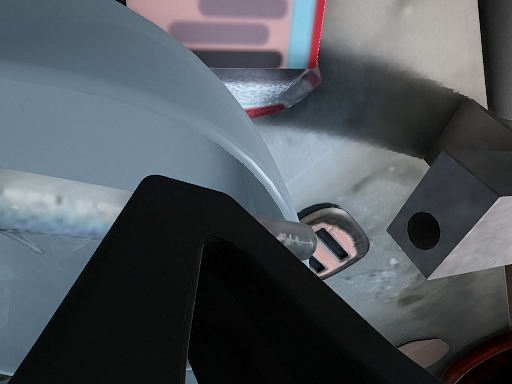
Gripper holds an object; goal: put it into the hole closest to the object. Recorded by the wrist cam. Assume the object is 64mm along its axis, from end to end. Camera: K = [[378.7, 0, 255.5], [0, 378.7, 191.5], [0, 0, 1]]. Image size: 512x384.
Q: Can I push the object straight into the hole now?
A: Not yet. Tilt the object's back end 9.7° down in the image and 11.1° farther from the camera, pivoting on its leading end. Then slide it straight in.
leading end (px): (307, 242)
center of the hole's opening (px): (423, 230)
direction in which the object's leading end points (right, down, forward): [0.78, 0.18, 0.59]
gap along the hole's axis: 34.4 mm
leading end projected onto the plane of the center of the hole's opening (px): (422, 230)
